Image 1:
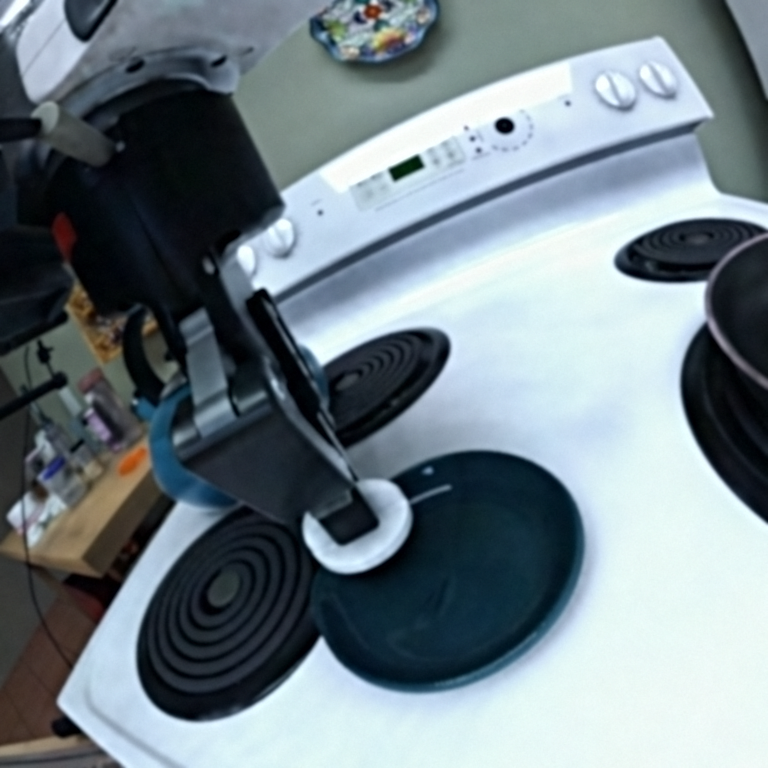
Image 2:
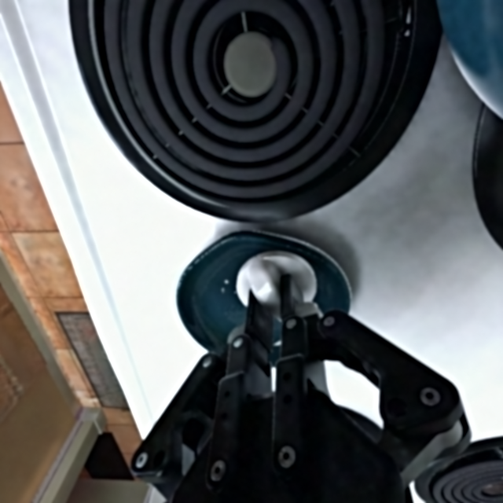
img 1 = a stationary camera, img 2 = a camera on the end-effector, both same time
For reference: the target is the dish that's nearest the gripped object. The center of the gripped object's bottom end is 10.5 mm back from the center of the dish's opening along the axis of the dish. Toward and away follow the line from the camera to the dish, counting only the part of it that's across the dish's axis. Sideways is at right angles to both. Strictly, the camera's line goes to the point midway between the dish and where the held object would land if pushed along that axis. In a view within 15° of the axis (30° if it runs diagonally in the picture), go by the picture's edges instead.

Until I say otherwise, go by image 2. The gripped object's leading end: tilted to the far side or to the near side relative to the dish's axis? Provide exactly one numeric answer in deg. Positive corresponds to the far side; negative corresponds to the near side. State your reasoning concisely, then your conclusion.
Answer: If it were straight, the gripped object would be seen about 36° from end-on
It's seen about 40° from end-on
Its tail end leans 40 - 36 = 4° to the far side, so its leading end points to the near side
So: -4

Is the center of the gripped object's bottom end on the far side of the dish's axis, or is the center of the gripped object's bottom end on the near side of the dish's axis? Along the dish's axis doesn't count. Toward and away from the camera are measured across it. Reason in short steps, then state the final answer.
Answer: Image 2: leading end at [276, 283], dish at [261, 311]
Image 1: leading end at [361, 528], dish at [432, 548]
Let g be the gap along the axis, d the offset away from image 2's camera, and s the offset to the right in image 2
s ≈ 9.8 mm
In image 2 it looks -18.4 mm out along the axis: 0.66 g + 0.75 d - 0.02 s = -18.4
In image 1 it looks 26.6 mm out along the axis: 0.68 g - 0.4 d + 0.61 s = 26.6
Solving: g = 10.6 mm, d = -33.6 mm
So: Near side
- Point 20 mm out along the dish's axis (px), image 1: [413, 521]
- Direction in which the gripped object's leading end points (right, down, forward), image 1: [0.40, 0.82, 0.41]
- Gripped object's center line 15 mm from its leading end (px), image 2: [276, 299]
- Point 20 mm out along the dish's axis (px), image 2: [261, 330]
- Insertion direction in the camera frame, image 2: [0.05, -0.50, 0.87]
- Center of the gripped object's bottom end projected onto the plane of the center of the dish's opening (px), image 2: [275, 274]
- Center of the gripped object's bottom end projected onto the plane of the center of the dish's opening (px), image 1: [372, 541]
